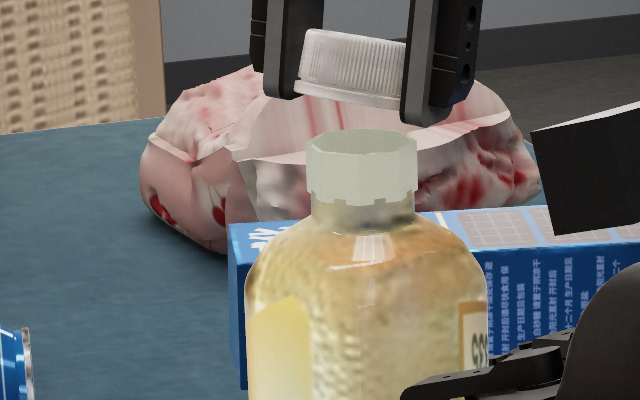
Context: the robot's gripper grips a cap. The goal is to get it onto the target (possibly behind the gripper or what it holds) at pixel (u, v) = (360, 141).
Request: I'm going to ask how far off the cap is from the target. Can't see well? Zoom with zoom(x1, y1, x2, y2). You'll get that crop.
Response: zoom(250, 10, 460, 220)
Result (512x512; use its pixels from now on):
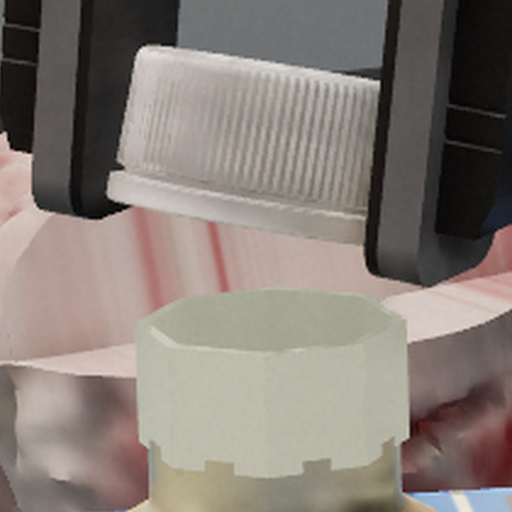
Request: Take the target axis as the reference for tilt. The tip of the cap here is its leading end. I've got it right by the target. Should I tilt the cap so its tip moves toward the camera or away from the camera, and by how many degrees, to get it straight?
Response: Tip away from the camera, 11°
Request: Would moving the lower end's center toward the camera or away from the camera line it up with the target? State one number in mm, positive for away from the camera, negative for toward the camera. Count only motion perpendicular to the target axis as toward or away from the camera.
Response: 0.3
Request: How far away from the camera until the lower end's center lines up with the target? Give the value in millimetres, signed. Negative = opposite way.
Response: 0.3
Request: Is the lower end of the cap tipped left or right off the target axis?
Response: Left
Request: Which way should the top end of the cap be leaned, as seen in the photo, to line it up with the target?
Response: Left
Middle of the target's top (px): (268, 319)
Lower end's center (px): (264, 223)
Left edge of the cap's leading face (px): (105, 197)
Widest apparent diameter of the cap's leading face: 321 px
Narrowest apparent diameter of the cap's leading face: 15 px
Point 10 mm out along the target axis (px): (265, 235)
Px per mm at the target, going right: 8.7
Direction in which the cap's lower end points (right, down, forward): [-0.16, 0.98, 0.09]
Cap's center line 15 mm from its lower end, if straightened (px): (259, 96)
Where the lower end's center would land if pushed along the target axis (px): (267, 320)
